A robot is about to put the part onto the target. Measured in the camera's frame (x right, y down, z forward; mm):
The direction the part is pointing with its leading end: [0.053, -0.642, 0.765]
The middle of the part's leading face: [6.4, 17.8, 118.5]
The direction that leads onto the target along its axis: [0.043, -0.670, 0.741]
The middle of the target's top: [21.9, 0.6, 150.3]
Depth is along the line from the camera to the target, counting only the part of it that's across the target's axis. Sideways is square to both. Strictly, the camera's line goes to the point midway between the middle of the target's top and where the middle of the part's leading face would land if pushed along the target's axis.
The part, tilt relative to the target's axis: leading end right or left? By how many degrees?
Right, 0.4°
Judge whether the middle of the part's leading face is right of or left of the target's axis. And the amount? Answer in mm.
Left, 13.0 mm
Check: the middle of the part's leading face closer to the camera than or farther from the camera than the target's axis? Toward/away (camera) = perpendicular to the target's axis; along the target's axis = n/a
Closer
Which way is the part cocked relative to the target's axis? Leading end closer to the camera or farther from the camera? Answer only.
Farther
